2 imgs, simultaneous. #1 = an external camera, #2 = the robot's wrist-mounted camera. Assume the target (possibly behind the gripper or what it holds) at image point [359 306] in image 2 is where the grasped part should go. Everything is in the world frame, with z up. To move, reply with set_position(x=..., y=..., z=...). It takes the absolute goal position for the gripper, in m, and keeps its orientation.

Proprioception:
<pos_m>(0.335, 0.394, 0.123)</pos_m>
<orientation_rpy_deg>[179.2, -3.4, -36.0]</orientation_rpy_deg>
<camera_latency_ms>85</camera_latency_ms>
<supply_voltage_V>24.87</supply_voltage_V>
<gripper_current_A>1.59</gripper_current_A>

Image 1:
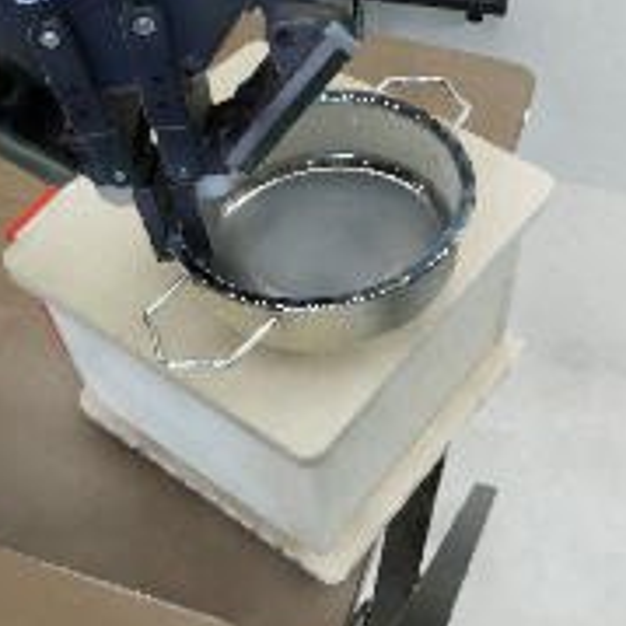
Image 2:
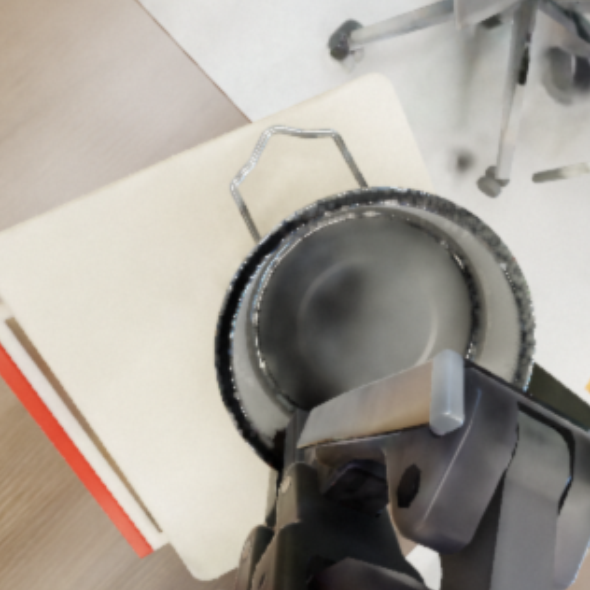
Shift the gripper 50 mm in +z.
set_position(x=0.335, y=0.394, z=0.173)
